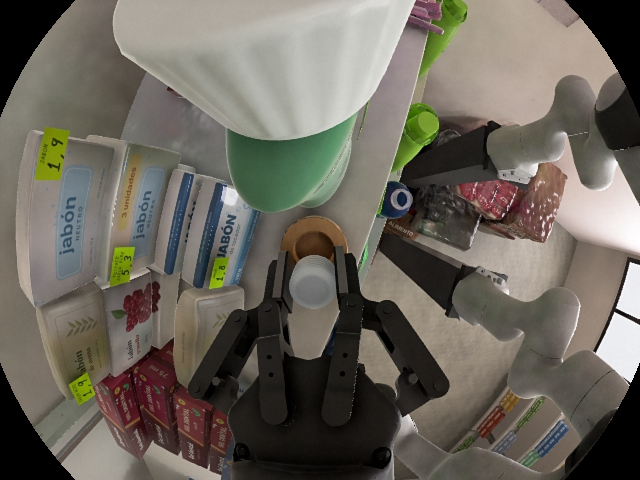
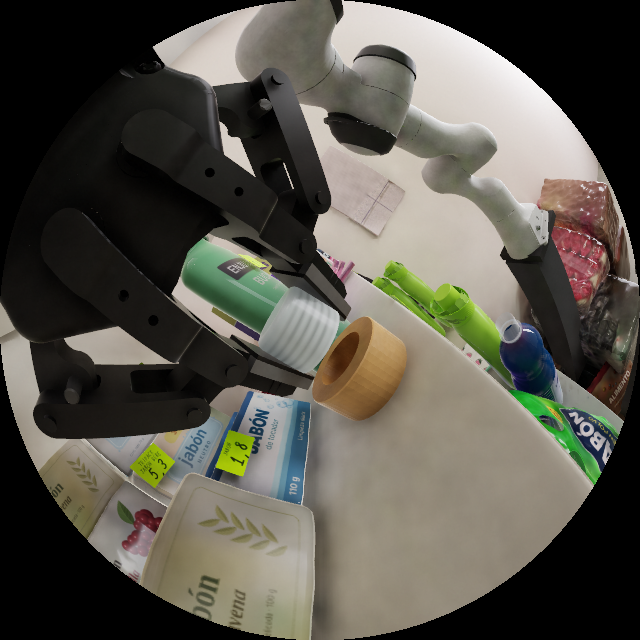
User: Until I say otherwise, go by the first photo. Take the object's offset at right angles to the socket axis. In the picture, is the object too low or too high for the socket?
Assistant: It's too low in the picture.

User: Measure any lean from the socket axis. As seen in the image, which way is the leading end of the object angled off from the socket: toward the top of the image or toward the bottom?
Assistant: top

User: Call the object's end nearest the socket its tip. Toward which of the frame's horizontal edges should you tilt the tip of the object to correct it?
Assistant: Toward the bottom edge

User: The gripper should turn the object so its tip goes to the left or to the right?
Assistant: So the tip goes to the left.

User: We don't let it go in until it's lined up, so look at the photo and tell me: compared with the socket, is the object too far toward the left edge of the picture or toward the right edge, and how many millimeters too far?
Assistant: Toward the right edge, 1 mm

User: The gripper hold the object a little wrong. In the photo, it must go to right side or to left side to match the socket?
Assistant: Left side

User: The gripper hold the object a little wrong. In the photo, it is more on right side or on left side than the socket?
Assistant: Right side
